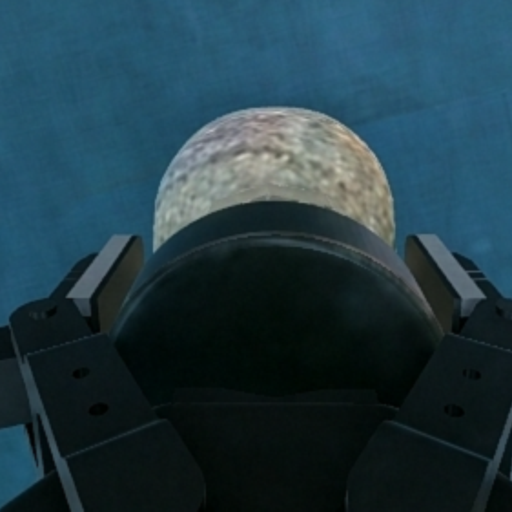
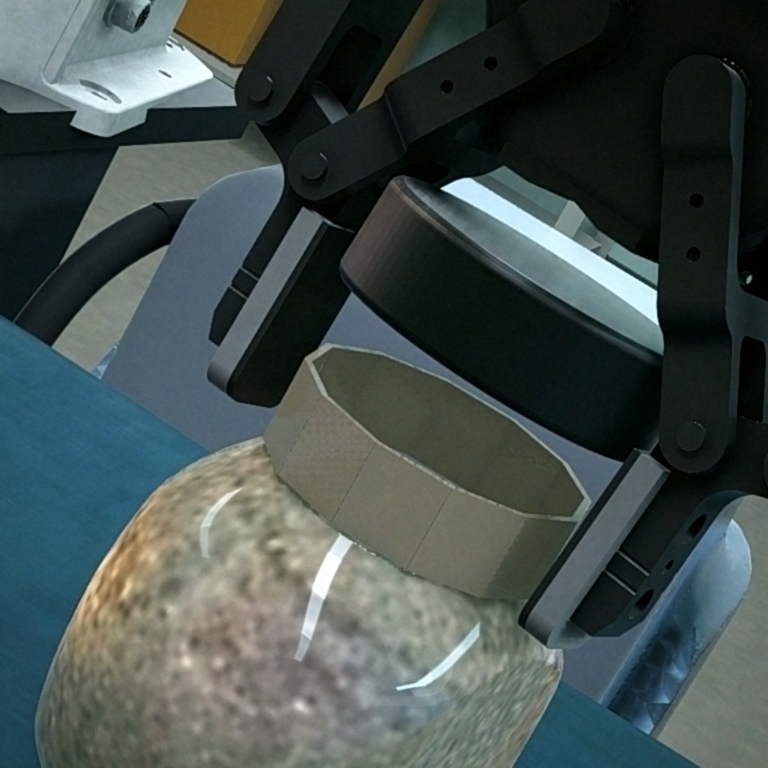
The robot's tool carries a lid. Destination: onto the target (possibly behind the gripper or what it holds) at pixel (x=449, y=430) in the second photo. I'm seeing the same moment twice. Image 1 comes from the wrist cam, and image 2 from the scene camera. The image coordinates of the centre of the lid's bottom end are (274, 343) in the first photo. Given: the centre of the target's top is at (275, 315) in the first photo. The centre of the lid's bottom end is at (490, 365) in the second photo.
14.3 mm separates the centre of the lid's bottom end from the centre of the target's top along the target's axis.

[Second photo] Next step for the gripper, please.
Swing the lid's tail end 3 degrees left and 7 degrees towards the camera, pivoting on its leading end. Then guide it straight on.
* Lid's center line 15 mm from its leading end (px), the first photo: (275, 387)
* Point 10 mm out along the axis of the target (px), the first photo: (276, 333)
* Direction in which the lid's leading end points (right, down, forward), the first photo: [0.01, -0.24, 0.97]
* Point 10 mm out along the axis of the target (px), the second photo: (475, 384)
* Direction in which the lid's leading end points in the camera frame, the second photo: [-0.53, 0.83, 0.17]
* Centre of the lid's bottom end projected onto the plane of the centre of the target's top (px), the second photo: (452, 431)
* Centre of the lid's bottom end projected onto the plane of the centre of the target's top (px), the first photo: (274, 317)
